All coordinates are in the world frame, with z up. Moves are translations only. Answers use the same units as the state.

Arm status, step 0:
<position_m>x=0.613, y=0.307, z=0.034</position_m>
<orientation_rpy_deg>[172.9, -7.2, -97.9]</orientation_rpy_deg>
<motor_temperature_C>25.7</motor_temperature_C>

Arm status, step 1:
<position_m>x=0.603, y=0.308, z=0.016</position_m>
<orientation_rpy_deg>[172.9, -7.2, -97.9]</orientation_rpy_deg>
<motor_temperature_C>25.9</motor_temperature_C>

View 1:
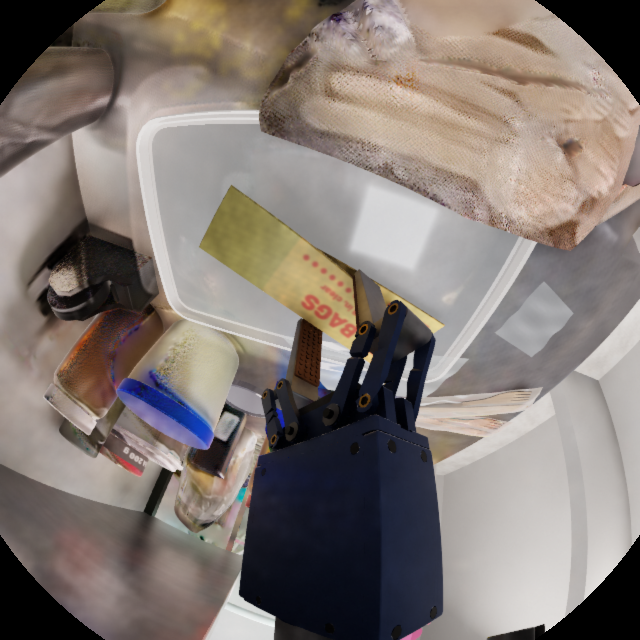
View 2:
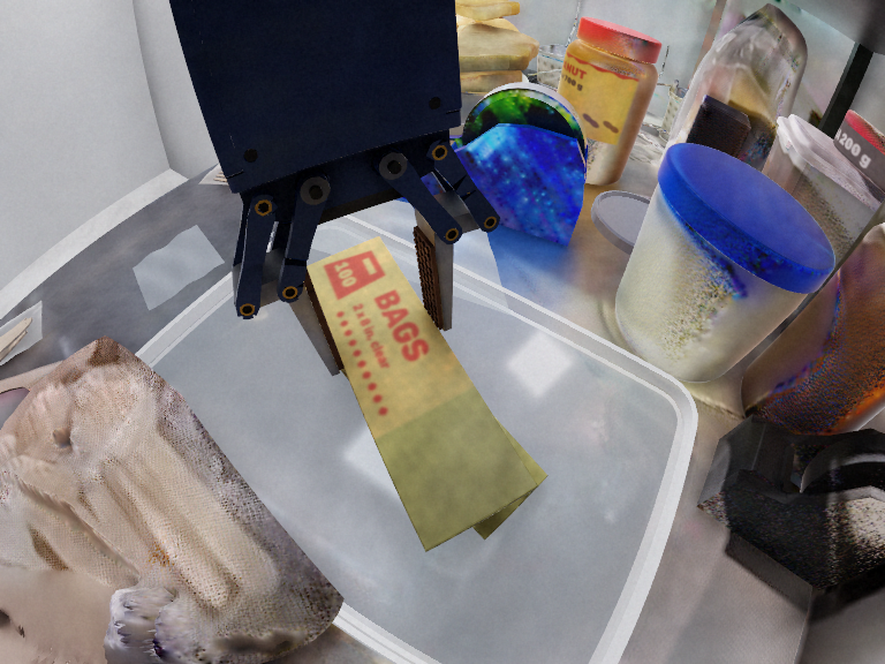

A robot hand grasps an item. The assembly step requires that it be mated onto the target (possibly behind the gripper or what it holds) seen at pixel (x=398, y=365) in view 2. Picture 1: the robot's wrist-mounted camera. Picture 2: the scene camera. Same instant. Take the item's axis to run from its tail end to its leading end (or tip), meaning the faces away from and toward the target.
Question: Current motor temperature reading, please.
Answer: 25.9 C
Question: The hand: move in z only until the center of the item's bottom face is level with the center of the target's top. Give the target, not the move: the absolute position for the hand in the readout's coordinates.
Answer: x=0.603, y=0.308, z=0.002
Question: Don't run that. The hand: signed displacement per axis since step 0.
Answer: x=-0.010, y=0.001, z=-0.018
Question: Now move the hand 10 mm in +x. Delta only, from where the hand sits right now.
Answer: x=0.010, y=0.000, z=0.000
